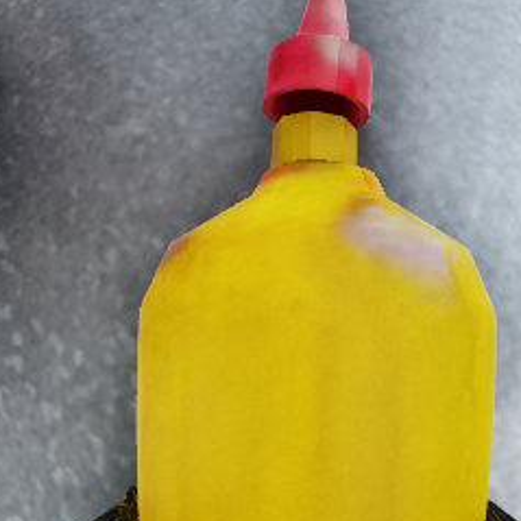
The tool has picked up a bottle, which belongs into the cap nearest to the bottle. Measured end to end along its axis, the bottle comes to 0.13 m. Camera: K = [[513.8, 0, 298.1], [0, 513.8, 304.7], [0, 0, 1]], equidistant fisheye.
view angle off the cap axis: 63°
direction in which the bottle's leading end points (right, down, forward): [0.04, -0.99, 0.12]
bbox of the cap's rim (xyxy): [270, 88, 360, 131]
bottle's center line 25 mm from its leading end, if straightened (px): (299, 261)
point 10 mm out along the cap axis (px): (309, 161)
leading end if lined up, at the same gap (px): (314, 124)
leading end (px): (314, 130)
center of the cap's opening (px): (315, 111)
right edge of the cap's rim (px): (361, 117)
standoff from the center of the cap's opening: 0.003 m

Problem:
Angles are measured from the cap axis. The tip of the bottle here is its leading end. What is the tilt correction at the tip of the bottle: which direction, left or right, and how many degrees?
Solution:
Right, 4°
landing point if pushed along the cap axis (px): (316, 116)

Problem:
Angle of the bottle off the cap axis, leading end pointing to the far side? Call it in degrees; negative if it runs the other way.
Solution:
1
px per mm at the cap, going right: 5.5

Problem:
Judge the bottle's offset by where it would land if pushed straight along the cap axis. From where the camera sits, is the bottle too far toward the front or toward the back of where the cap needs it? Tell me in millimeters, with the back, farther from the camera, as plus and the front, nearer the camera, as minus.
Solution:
+2 mm

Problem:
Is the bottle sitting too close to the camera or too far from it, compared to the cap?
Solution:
Too far
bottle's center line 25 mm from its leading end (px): (310, 261)
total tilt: 4°
